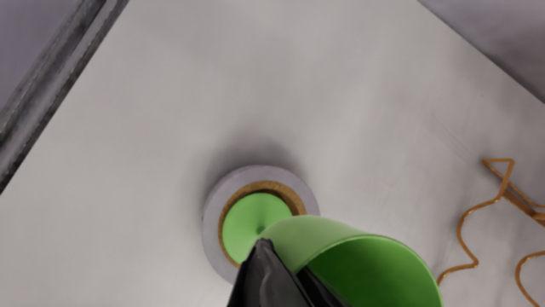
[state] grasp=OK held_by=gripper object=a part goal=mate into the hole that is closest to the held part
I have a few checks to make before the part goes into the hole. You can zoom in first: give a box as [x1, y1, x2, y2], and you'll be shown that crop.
[210, 167, 350, 307]
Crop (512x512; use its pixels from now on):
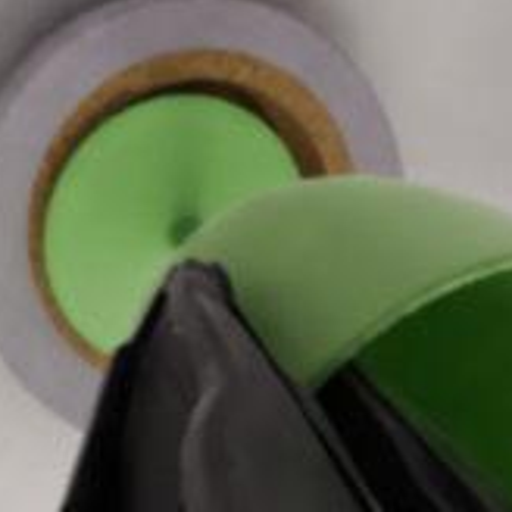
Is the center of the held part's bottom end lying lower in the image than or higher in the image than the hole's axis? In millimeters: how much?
Lower, 1 mm
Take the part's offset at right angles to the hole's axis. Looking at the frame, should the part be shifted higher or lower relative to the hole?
Higher
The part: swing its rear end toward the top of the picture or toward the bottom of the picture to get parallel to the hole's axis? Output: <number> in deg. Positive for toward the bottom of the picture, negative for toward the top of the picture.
0
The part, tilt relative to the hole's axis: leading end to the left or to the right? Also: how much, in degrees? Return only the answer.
Left, 1 degree
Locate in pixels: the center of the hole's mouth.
[201, 219]
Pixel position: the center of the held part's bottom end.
[180, 229]
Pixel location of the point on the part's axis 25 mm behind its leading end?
[203, 255]
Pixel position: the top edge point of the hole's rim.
[201, 79]
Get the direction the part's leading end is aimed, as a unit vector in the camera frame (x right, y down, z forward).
[-0.29, 0.04, 0.96]
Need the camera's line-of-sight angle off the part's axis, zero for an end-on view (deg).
21 degrees
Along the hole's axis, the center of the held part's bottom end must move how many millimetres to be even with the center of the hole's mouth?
Unclear at this size: roughly 0 to 14 mm. A closer look would settle it.
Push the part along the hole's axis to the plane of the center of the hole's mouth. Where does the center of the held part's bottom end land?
[177, 226]
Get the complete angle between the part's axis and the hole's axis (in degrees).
1 degree
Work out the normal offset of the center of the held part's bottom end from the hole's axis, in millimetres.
7 mm
